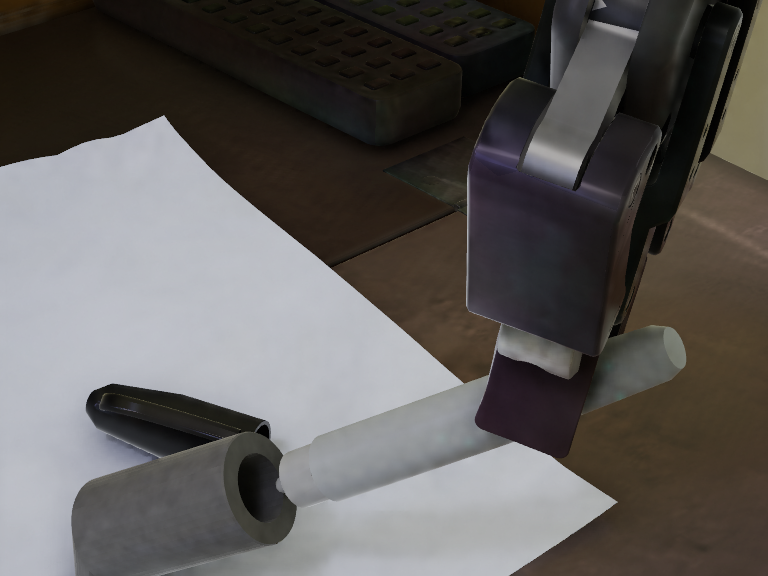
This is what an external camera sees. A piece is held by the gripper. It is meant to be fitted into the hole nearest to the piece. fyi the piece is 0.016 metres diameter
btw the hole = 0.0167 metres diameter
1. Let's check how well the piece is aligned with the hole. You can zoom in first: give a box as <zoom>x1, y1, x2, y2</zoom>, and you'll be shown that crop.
<zoom>160, 226, 510, 576</zoom>
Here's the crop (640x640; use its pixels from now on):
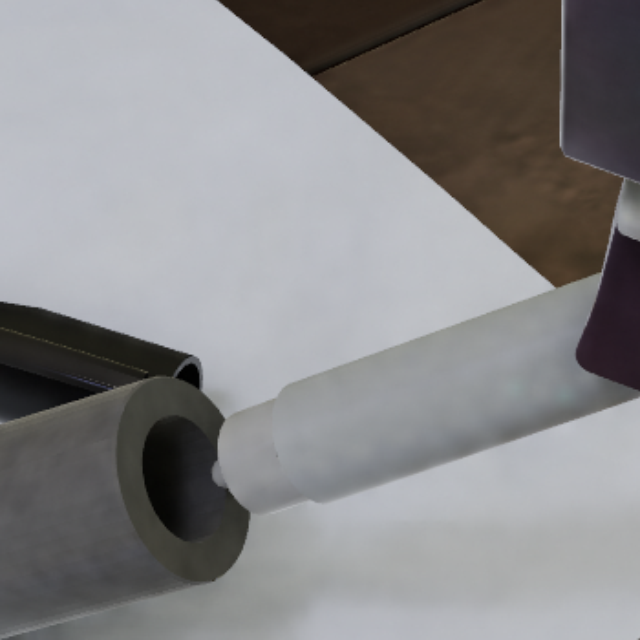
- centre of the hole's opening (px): [184, 478]
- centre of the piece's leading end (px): [215, 476]
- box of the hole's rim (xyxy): [142, 415, 225, 542]
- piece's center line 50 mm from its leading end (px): [526, 369]
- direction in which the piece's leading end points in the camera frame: [-0.78, 0.32, 0.53]
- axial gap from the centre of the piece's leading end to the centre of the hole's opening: 2 mm
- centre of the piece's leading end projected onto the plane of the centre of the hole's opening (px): [206, 479]
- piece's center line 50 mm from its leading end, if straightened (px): [533, 384]
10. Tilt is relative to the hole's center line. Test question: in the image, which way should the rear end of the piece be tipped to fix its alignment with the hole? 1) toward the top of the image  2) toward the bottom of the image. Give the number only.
2
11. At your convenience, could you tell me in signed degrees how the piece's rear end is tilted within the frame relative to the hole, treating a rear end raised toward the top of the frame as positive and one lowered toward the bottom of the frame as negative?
+2°
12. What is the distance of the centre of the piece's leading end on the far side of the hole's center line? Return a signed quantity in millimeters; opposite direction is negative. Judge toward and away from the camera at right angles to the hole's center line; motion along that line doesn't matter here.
4
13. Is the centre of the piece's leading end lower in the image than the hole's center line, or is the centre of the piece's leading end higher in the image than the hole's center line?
lower
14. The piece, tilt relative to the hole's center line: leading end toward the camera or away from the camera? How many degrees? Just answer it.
away, 1 degree
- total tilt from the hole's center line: 2 degrees
